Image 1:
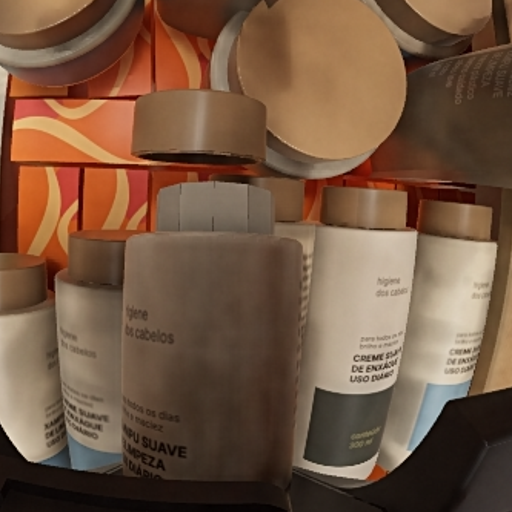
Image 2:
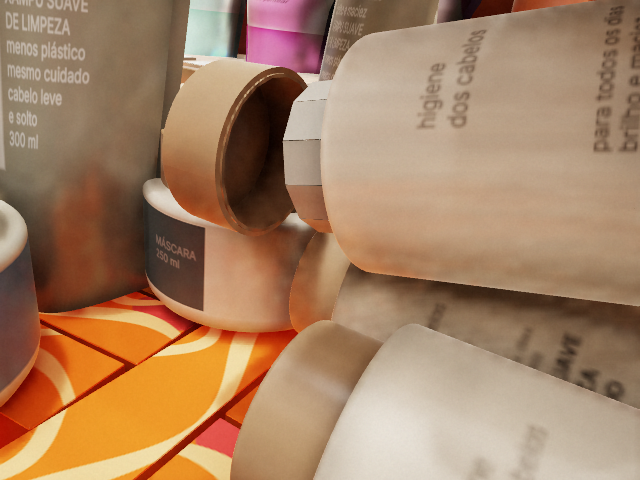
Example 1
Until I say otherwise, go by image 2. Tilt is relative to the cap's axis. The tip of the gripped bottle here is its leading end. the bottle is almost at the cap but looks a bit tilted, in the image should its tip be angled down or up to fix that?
its tip should be angled up.

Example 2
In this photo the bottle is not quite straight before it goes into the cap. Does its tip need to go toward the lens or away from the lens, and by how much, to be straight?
Toward the lens, 4.2°

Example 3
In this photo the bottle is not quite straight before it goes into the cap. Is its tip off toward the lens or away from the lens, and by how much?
Away from the lens, 4.2°

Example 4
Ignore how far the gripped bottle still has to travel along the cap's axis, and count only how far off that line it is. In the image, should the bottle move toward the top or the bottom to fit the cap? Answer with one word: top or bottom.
bottom

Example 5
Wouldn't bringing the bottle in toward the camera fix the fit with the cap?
Yes

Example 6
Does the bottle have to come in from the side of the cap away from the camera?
Yes

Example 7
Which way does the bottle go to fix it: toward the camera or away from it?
Toward the camera, 5.7 mm.
